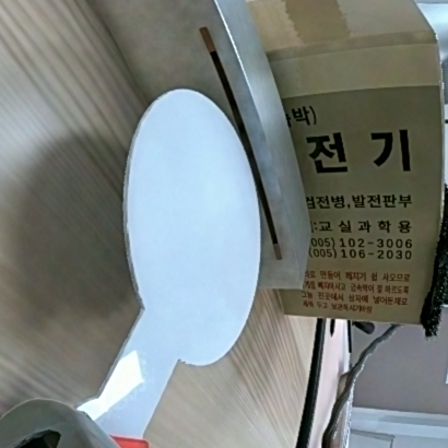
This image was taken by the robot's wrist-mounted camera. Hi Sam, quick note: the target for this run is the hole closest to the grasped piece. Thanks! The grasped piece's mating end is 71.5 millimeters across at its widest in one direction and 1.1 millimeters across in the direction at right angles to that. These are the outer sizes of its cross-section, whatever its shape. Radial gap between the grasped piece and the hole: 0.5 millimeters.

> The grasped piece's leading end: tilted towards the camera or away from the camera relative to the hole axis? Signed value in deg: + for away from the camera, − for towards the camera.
-6
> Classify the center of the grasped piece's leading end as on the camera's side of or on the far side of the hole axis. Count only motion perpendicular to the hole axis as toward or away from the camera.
Camera's side
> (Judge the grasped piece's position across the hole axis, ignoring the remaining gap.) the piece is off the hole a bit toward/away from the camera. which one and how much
toward, 2 mm
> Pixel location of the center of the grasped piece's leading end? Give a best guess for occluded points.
(243, 152)
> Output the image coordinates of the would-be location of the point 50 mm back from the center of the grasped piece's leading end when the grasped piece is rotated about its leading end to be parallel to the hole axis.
(201, 252)
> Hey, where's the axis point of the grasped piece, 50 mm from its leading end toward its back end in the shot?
(194, 266)
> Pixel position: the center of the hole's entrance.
(251, 156)
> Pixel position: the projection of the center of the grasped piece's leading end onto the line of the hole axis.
(249, 160)
